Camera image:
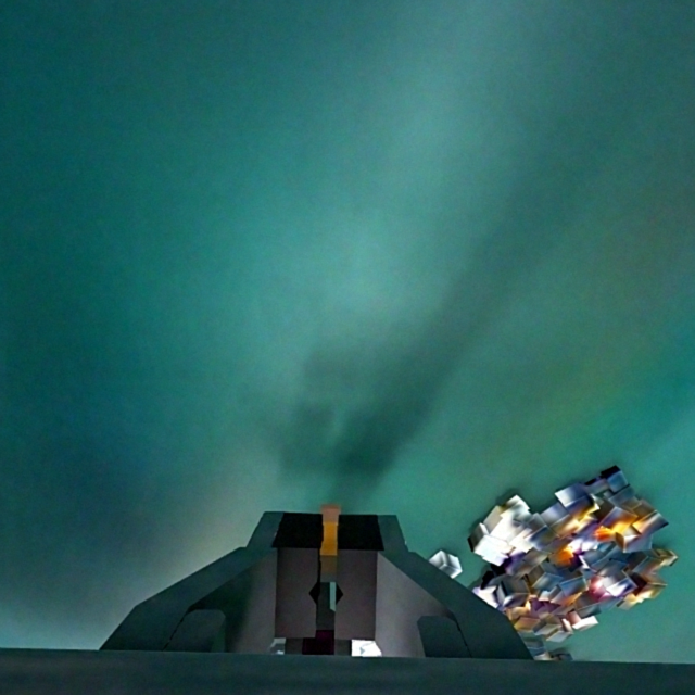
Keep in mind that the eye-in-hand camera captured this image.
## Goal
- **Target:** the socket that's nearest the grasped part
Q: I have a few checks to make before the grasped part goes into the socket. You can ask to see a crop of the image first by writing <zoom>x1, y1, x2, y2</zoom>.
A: <zoom>190, 445, 440, 695</zoom>
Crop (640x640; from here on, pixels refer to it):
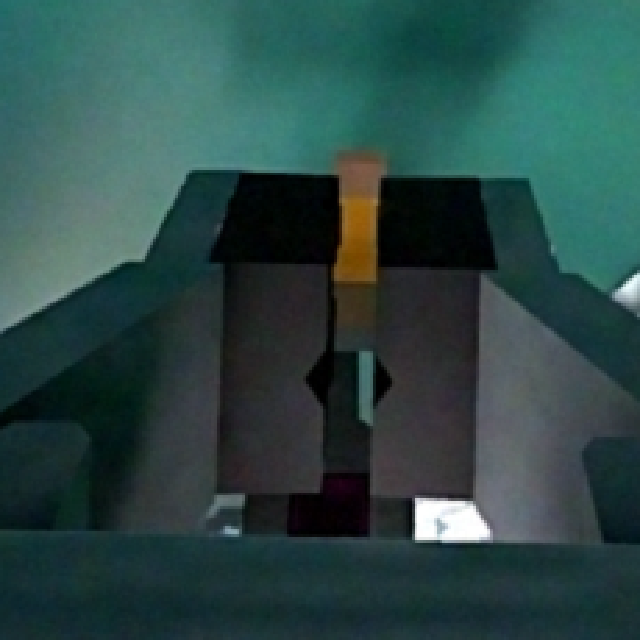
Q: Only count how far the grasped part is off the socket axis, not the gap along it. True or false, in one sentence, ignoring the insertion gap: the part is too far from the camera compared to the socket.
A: True, it is too far from the camera.
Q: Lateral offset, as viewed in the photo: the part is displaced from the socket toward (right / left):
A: Right
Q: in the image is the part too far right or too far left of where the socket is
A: too far right
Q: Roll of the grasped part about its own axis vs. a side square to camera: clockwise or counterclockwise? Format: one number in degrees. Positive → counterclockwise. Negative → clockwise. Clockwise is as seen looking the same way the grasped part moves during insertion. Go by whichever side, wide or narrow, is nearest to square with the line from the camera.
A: -2
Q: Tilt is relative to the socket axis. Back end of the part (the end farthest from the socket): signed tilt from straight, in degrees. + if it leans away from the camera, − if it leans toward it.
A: 22°
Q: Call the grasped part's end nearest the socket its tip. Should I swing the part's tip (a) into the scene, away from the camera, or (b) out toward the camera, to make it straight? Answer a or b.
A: a
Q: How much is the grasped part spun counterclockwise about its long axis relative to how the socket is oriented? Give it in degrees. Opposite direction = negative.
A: -2
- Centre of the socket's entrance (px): [328, 515]
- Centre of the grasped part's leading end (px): [355, 333]
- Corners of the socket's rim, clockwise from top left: [297, 479], [363, 479], [362, 554], [291, 554]
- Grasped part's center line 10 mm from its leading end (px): [358, 234]
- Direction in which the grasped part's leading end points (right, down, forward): [-0.03, 1.00, 0.06]
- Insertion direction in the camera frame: [-0.06, 0.90, 0.43]
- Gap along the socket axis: 12.1 mm
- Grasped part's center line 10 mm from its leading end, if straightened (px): [359, 269]
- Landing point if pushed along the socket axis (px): [351, 402]
